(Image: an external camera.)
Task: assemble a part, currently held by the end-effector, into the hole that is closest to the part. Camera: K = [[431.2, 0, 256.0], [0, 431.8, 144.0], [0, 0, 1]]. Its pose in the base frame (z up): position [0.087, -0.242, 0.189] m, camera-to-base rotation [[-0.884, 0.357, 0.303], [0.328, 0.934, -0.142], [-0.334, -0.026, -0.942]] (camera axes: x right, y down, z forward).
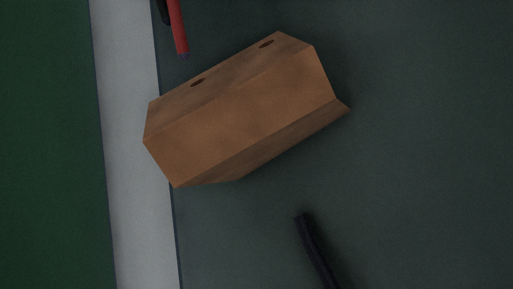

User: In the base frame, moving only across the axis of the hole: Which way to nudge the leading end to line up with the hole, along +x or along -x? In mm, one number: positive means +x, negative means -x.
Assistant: +0.3
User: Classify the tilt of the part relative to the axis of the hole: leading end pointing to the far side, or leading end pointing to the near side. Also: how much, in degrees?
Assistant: near side, 13 deg
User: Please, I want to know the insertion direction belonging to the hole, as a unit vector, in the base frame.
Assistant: [0.01, 0.84, -0.54]
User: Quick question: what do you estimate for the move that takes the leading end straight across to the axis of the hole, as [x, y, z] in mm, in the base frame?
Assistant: [0.3, -0.1, -0.2]
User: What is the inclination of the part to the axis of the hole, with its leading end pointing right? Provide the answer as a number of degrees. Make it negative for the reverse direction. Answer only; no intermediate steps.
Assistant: -15
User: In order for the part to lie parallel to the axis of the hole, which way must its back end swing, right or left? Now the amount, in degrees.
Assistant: left, 15 deg
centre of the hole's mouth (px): (197, 82)
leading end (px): (185, 60)
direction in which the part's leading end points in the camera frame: [0.25, 0.96, 0.15]
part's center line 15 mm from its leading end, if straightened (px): (166, 27)
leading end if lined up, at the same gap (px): (185, 60)
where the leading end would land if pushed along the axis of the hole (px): (198, 82)
